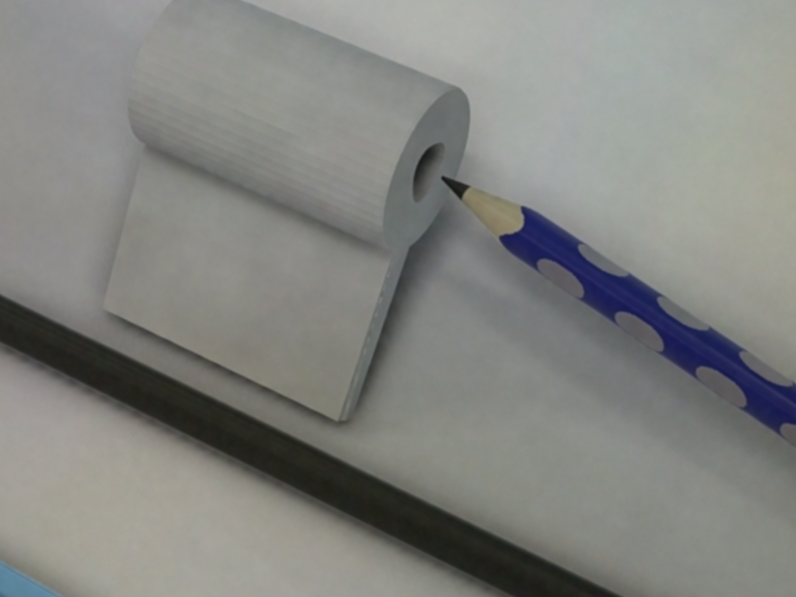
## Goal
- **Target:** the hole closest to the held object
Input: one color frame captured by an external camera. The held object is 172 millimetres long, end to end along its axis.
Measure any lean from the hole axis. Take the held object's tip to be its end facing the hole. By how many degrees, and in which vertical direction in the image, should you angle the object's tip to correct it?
10° down
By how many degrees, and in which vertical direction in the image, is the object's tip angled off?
10° up
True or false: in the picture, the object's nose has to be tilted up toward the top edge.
False
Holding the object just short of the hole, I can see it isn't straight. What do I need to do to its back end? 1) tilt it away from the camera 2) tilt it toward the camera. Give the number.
1
